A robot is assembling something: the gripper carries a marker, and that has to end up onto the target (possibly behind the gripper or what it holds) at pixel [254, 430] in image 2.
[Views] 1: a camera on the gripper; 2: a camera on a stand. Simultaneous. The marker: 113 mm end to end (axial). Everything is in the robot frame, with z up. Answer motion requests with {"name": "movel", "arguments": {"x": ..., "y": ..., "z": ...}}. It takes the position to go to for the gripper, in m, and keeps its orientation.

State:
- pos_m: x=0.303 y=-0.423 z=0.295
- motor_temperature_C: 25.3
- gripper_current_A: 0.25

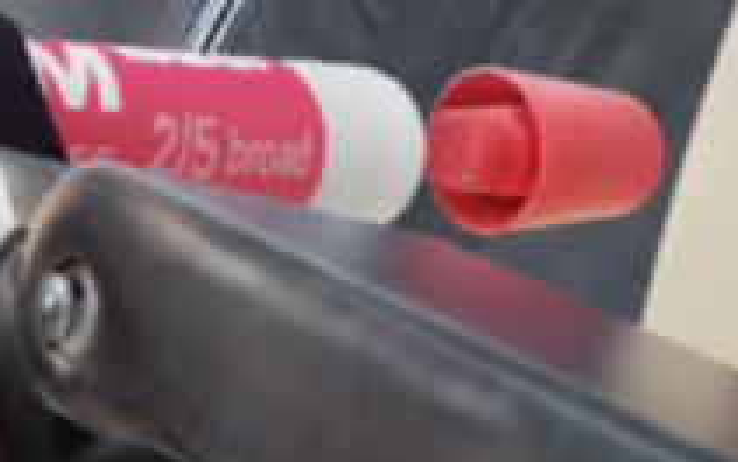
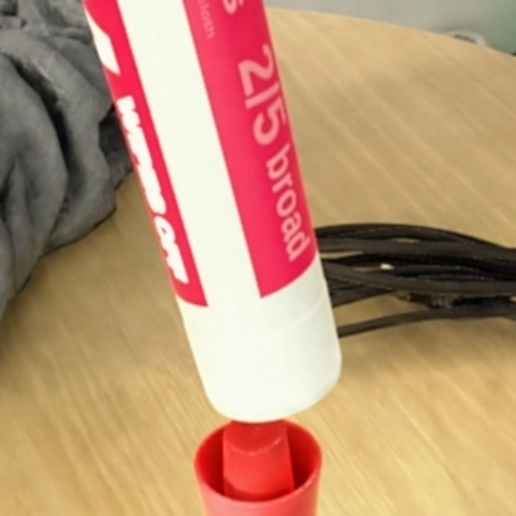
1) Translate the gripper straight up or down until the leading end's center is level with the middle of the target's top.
{"name": "movel", "arguments": {"x": 0.303, "y": -0.423, "z": 0.285}}
